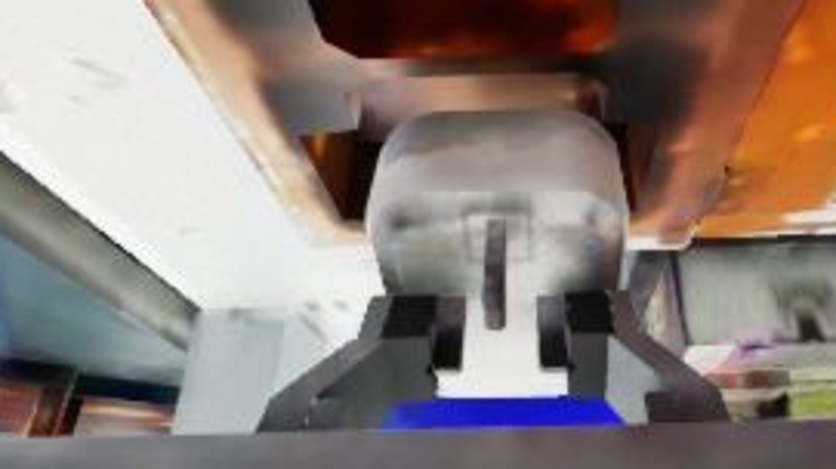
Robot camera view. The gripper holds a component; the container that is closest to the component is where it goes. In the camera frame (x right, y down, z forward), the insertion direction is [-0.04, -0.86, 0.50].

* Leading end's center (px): (504, 224)
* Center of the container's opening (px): (485, 177)
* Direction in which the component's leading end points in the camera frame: [-0.02, -0.68, 0.73]
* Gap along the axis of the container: 15.4 mm
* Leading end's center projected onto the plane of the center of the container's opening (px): (503, 176)
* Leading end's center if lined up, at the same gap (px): (485, 225)

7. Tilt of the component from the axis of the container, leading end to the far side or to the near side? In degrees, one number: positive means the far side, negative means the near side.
17

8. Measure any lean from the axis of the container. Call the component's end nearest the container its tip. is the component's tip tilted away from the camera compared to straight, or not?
yes

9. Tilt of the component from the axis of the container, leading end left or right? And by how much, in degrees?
2° right

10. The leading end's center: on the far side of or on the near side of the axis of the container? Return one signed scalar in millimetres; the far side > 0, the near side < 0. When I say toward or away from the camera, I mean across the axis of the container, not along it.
-0.7
